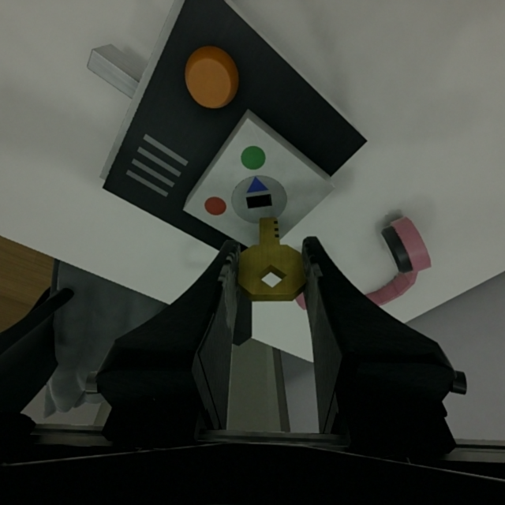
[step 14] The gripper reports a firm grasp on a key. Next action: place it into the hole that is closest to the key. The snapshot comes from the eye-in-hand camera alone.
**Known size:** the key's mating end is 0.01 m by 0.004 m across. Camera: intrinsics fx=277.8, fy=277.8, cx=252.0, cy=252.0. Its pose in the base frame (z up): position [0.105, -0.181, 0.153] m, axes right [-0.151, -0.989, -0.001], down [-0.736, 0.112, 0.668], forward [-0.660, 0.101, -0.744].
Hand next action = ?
Turn the key 7° counterclockwise, as seen from its tail end. Shift the key 0.004 m left and 0.008 m towards the camera. Then guide it straight in.
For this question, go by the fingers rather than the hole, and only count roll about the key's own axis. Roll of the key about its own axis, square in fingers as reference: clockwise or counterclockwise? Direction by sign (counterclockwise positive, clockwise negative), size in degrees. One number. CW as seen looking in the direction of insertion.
-2
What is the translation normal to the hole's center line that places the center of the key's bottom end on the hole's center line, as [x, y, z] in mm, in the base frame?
[8.1, 3.6, 0.0]
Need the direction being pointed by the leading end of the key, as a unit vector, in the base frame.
[0.01, -0.01, -1.00]
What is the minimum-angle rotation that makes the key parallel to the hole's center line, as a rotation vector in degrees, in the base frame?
[0, 0, 0]
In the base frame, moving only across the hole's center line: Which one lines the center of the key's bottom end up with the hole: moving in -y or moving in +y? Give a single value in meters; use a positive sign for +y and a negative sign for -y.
0.004
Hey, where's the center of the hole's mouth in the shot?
(259, 201)
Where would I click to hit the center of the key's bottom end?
(267, 218)
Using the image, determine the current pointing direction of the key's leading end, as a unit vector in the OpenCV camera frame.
[0.01, -0.68, 0.74]
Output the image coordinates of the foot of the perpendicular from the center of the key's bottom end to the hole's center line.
(259, 206)
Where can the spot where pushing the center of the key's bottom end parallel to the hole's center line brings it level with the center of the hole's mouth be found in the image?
(267, 213)
